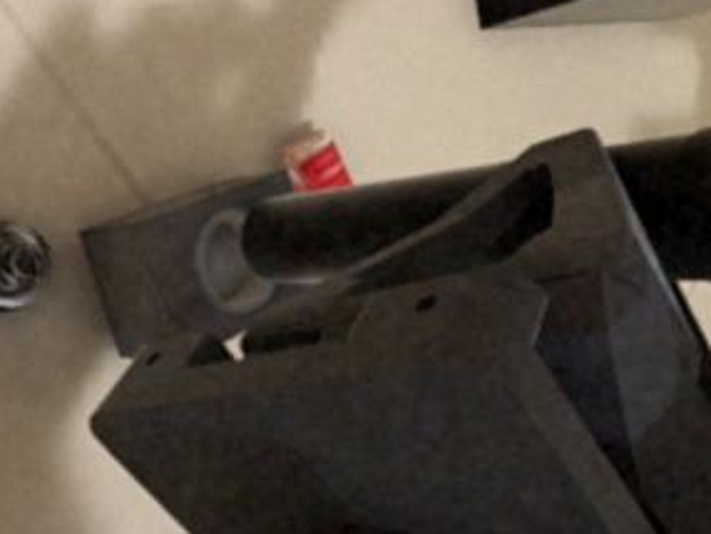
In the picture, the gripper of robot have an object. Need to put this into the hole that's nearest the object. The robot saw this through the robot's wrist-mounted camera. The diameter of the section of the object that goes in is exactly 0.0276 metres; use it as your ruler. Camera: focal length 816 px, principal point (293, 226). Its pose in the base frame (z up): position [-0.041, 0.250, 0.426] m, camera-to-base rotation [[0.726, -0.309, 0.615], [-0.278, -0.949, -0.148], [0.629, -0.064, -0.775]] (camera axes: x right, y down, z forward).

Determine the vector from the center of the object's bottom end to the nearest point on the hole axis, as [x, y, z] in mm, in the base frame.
[-13.6, -2.2, 0.0]
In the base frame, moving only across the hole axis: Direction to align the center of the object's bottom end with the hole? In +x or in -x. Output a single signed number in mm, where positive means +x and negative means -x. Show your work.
Move down in the image ≈ 5.9 mm, along [-0.27, -0.96, 0.00]
Move away from the camera ≈ -12.5 mm, along [0.96, -0.27, 0.00]
x: 5.9 × -0.27 + -12.5 × 0.96 = -13.6 mm
Answer: -13.6
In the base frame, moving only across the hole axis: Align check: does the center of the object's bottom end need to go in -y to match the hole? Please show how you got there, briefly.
Move down in the image ≈ 5.9 mm, along [-0.27, -0.96, 0.00]
Move away from the camera ≈ -12.5 mm, along [0.96, -0.27, 0.00]
y: 5.9 × -0.96 + -12.5 × -0.27 = -2.3 mm
Answer: Yes
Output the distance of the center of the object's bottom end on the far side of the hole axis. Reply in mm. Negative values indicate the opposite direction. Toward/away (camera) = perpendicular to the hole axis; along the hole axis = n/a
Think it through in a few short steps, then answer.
Leading end at (276, 239), hole at (239, 260)
Gap along the axis ≈ 3.8 mm
Pushed straight in, it lands at (269, 240)
Its miss has a component of 31.1 px away from the camera
Scale that way ≈ 2.49 px/mm
Offset = 31.1 / 2.49 = 12.5 mm
Answer: 12.5
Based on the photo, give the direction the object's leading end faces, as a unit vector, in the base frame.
[0.06, -0.02, -1.00]
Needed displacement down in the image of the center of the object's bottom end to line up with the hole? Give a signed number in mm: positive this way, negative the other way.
5.9
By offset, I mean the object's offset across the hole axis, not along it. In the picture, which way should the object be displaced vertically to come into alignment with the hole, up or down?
Down
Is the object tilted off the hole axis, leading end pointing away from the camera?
Yes
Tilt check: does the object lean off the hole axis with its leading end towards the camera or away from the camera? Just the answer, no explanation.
Away
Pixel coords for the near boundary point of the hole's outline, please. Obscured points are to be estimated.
(199, 263)
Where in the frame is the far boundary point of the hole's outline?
(275, 257)
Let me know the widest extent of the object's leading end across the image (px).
85
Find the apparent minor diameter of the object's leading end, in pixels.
70
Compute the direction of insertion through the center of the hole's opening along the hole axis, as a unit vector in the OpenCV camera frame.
[-0.63, 0.06, 0.77]
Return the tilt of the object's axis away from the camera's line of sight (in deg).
34
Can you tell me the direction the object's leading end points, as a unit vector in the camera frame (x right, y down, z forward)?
[-0.58, 0.06, 0.81]
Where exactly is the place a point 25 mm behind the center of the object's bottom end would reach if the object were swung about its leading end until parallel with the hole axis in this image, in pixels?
(327, 235)
